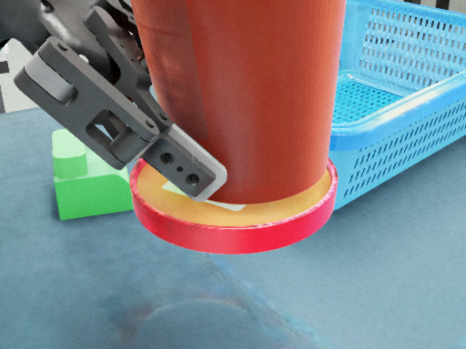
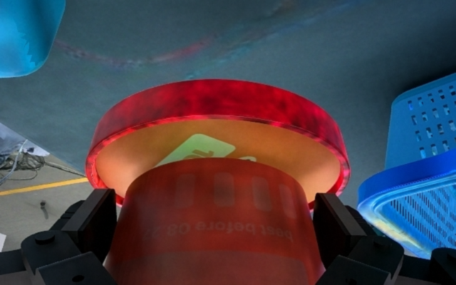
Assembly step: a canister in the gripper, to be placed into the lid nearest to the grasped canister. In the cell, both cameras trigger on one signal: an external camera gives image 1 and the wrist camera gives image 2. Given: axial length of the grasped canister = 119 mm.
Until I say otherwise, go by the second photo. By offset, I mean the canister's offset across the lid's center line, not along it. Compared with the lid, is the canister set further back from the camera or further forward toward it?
Further back
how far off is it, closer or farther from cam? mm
farther, 9.9 mm
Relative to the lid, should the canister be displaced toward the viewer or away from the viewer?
Toward the viewer
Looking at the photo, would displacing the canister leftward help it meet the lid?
No
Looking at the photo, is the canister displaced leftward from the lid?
Yes
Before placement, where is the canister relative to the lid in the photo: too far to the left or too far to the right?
It's too far to the left.
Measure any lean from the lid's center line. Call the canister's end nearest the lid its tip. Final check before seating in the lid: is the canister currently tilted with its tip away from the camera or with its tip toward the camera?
It is tilted with its tip 4° away from the camera.
